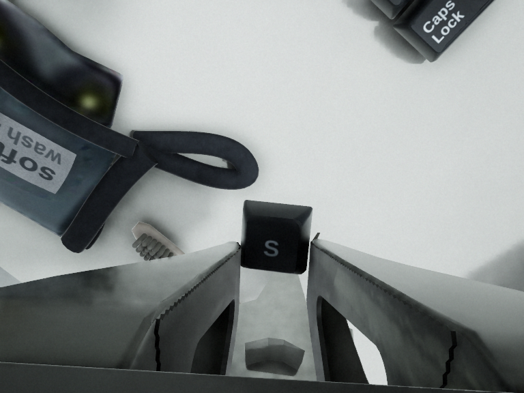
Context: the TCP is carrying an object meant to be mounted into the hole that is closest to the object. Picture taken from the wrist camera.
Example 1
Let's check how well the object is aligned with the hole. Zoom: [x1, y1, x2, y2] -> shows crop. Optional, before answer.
[110, 93, 410, 393]
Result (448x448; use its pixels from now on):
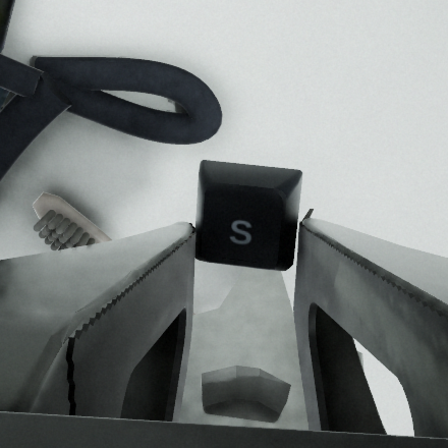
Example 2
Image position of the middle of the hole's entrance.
(243, 391)
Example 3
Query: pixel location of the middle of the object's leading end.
(241, 267)
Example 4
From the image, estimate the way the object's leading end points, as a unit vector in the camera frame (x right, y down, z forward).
[-0.07, 0.97, 0.23]
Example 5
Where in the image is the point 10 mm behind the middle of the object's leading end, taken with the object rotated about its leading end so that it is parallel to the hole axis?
(241, 220)
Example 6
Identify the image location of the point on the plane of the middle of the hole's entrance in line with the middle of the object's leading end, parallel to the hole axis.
(240, 399)
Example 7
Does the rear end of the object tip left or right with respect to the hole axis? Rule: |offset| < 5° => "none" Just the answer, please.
none
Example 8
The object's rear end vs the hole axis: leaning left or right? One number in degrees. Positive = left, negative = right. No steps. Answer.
-4
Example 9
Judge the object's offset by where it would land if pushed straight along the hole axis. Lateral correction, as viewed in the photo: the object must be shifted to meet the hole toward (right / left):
Right
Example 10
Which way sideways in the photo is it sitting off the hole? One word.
left
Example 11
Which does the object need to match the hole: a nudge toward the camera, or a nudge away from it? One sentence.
It needs a nudge away from the camera.
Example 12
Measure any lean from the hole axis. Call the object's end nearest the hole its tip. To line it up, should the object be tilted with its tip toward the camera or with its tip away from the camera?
Tilt it 15° with its tip away from the camera.
